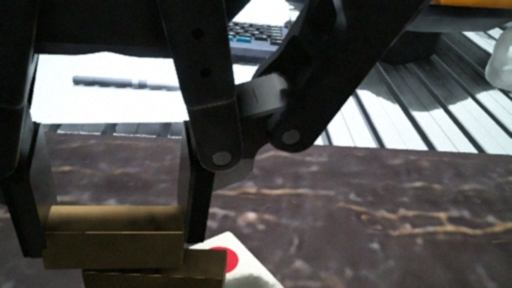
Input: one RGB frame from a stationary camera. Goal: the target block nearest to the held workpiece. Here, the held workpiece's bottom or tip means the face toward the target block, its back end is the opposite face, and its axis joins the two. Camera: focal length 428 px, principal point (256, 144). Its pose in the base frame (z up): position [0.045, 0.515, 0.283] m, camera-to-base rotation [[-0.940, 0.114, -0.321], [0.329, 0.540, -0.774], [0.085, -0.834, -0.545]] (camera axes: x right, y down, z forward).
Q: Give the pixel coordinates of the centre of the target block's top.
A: (156, 260)
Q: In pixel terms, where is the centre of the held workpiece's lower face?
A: (118, 254)
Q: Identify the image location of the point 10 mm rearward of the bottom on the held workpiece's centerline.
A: (117, 230)
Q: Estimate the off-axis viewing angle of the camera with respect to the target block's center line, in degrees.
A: 42°
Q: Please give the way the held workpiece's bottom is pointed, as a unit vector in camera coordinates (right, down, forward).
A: [-0.12, 0.86, 0.49]
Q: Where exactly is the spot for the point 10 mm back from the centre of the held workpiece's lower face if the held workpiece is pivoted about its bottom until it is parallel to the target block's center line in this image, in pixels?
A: (115, 231)
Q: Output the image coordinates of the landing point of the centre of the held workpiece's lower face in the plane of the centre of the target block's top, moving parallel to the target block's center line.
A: (120, 264)
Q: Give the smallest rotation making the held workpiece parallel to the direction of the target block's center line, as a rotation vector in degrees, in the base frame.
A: [-3, 3, 0]
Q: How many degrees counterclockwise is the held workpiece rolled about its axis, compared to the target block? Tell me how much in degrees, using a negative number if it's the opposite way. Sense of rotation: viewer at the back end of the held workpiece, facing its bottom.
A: 6
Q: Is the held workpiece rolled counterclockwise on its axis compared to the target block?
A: yes
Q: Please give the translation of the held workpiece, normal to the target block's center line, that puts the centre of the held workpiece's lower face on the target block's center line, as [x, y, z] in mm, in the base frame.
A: [-11.7, 1.7, 0.0]
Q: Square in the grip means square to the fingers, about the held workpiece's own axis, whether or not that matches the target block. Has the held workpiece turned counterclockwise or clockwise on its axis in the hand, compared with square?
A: clockwise
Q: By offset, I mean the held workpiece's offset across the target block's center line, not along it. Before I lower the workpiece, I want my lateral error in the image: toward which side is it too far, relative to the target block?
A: The left.
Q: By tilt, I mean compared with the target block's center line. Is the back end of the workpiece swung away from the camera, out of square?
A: Yes
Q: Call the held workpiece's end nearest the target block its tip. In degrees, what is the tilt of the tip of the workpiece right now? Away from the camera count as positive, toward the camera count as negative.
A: -3°
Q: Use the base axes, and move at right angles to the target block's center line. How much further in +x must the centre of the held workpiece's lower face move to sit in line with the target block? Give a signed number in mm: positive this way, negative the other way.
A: -12
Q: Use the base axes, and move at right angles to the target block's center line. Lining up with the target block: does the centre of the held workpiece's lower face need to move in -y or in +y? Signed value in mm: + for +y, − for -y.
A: 2
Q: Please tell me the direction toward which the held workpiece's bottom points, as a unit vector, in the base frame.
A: [0.06, 0.05, -1.00]
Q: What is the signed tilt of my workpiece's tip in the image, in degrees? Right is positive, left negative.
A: -3°
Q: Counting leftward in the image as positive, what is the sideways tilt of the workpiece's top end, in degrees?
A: -3°
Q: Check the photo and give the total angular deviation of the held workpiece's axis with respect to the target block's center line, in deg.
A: 4°
